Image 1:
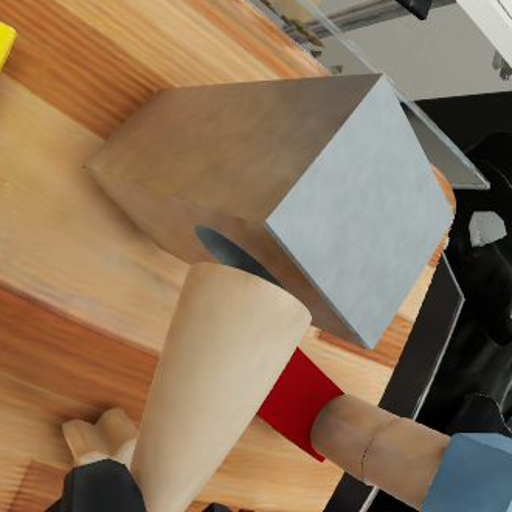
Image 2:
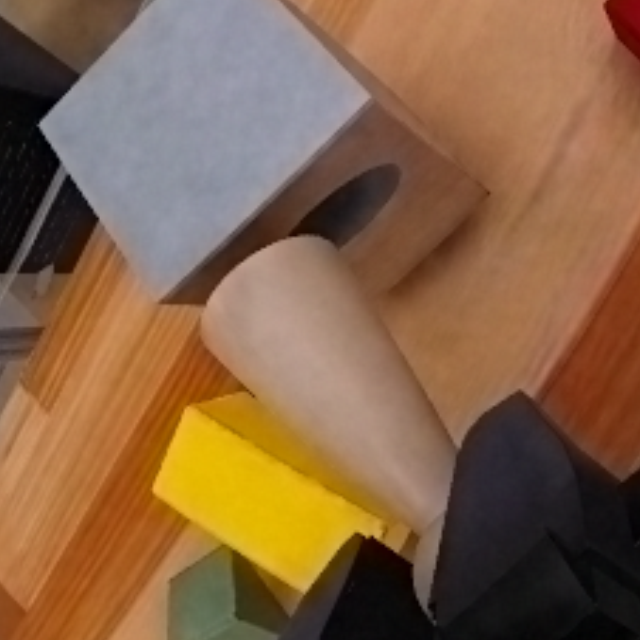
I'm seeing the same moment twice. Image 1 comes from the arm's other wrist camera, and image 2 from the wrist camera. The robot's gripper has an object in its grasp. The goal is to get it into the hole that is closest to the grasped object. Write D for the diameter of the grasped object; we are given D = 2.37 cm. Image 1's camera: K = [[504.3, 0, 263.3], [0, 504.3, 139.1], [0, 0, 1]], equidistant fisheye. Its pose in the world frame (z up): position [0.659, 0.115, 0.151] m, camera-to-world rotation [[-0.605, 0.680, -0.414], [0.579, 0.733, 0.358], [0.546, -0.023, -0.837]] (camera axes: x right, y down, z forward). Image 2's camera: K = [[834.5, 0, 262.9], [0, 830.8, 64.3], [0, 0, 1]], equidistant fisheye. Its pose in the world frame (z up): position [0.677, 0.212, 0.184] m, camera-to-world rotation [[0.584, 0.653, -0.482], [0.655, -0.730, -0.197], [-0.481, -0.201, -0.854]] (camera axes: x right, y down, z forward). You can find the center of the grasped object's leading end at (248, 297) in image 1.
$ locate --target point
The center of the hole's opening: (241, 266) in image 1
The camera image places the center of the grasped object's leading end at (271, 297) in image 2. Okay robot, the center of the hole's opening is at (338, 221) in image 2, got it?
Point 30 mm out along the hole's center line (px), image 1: (156, 367)
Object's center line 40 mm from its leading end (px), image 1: (152, 502)
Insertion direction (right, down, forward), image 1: [0.61, -0.68, 0.41]
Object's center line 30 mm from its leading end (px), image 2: (395, 449)
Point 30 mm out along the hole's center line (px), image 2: (453, 354)
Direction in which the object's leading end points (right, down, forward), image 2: [-0.51, -0.49, 0.70]
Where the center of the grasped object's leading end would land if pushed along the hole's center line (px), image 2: (238, 254)
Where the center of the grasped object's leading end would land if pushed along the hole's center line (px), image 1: (277, 261)
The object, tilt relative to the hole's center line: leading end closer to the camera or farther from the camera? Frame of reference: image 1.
Farther
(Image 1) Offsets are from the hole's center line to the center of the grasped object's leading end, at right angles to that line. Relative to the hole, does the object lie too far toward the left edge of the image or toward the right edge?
It lies too far toward the right edge.
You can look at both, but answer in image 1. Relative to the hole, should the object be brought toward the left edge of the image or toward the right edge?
It should be brought toward the left edge.
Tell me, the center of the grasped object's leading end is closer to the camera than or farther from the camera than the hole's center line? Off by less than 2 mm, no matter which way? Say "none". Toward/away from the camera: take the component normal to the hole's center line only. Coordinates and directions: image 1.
Closer
